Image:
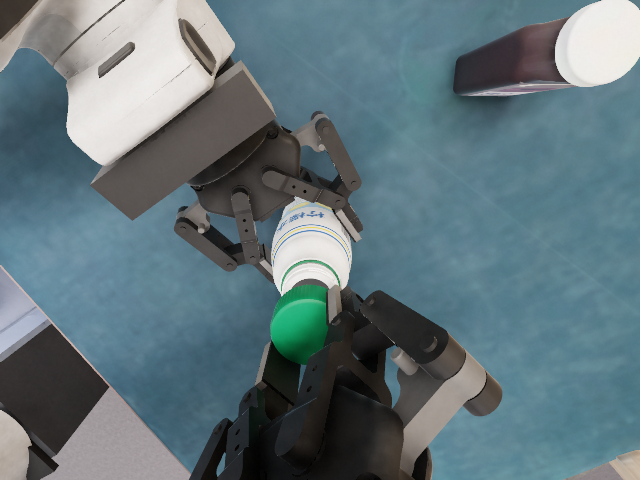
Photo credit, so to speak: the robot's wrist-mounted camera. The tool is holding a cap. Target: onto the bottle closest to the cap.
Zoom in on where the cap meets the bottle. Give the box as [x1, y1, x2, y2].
[240, 260, 390, 410]
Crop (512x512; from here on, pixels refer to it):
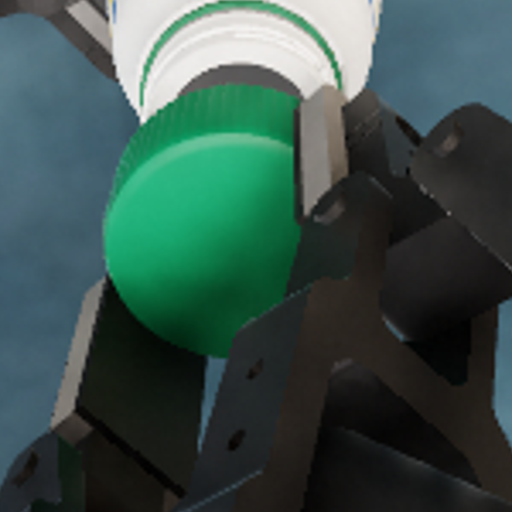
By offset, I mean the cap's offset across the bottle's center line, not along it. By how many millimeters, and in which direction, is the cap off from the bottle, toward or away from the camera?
6.5 mm away from the camera
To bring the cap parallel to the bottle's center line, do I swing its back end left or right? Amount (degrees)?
Right, 2°
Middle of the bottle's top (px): [240, 131]
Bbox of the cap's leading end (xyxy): [114, 82, 363, 305]
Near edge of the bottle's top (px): [242, 40]
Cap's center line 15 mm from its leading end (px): [234, 244]
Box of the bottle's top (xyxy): [143, 40, 338, 217]
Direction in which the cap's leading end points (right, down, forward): [0.03, -0.30, 0.95]
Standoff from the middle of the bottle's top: 11.4 mm
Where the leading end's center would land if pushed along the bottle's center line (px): [239, 165]
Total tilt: 2°
